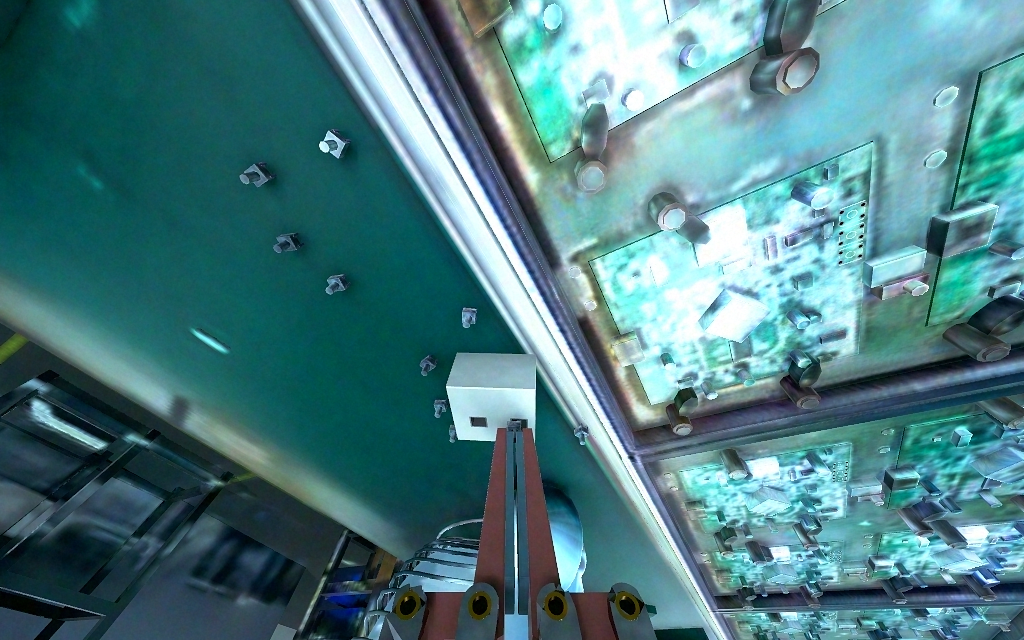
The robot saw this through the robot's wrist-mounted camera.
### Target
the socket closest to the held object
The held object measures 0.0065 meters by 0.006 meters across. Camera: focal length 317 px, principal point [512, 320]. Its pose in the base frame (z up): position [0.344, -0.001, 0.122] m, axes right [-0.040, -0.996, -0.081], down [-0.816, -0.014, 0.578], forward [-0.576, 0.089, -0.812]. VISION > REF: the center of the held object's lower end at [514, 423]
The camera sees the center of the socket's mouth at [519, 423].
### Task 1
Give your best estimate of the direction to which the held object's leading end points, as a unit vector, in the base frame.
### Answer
[-0.18, 0.06, -0.98]

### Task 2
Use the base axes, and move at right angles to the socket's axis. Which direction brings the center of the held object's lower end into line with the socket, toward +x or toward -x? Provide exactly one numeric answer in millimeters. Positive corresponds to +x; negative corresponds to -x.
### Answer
-3

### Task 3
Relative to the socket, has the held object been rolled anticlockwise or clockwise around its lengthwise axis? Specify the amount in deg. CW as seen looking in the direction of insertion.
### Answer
Can't tell exactly from this view: probably between 10.0° clockwise and 19.0° anticlockwise. I'd look again from closer, or from another side.

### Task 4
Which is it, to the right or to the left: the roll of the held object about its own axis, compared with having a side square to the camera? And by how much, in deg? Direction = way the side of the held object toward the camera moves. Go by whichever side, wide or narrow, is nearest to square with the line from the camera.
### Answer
Unclear from this view: probably between 15.0° left and 13.0° right. A closer look or another angle would help.

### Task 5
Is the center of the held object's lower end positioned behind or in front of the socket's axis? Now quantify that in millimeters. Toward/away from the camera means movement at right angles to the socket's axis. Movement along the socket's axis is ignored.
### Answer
In front, 2 mm

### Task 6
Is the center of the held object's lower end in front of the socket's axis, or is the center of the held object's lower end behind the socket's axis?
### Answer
In front

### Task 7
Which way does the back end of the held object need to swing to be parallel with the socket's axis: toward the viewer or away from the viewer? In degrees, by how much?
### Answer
Away, 10.6°

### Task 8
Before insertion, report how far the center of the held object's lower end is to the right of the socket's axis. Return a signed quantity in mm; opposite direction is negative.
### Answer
-2

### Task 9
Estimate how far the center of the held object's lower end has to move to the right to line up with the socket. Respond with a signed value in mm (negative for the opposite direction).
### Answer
2

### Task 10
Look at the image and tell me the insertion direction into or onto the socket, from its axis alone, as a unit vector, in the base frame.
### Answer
[0.00, 0.00, -1.00]

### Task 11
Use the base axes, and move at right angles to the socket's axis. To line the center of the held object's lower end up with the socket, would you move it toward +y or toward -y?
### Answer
-y

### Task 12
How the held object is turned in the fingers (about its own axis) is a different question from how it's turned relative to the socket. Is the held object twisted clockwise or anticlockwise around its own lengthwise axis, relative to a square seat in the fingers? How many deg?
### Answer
Can't tell exactly from this view: probably between 5.0° clockwise and 24.0° anticlockwise. A closer look or another angle would help.

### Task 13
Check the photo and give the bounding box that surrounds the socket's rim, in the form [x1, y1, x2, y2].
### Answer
[511, 419, 526, 428]

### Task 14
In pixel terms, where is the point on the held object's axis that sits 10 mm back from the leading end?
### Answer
[514, 439]

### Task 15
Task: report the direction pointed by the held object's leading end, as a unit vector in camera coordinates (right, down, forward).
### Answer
[0.02, -0.42, 0.91]

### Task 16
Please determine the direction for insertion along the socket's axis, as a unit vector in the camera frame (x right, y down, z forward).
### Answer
[0.08, -0.58, 0.81]

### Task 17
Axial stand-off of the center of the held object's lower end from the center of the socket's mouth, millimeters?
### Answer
2 mm

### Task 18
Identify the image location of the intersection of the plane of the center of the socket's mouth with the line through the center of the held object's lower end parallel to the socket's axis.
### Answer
[515, 420]

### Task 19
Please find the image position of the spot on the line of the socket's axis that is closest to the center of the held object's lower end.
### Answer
[518, 427]
